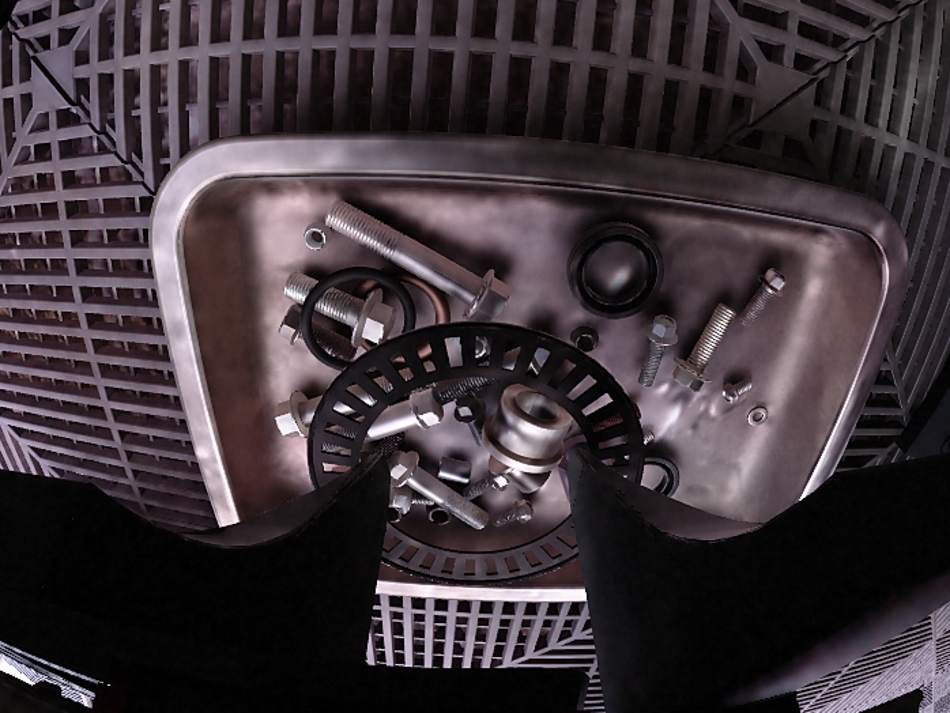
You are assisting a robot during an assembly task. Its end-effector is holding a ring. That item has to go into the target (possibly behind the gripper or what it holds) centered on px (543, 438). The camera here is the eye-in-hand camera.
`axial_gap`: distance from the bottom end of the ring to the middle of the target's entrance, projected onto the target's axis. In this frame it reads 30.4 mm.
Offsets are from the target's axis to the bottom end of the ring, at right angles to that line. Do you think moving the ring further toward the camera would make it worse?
Yes

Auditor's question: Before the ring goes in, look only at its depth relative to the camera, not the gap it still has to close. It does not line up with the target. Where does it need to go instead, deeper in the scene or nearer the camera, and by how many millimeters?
Deeper in the scene, 12.4 mm

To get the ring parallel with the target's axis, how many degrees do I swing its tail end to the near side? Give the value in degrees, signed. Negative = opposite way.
-1

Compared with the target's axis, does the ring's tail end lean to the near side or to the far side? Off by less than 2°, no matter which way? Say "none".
none

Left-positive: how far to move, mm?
-21.5 mm

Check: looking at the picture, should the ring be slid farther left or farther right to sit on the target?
Farther right
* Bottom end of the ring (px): (475, 475)
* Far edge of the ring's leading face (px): (489, 579)
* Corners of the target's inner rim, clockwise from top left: (168, 179), (902, 239), (758, 576), (253, 564)
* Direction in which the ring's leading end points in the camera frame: [0.01, -0.45, 0.89]
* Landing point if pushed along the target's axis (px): (476, 413)
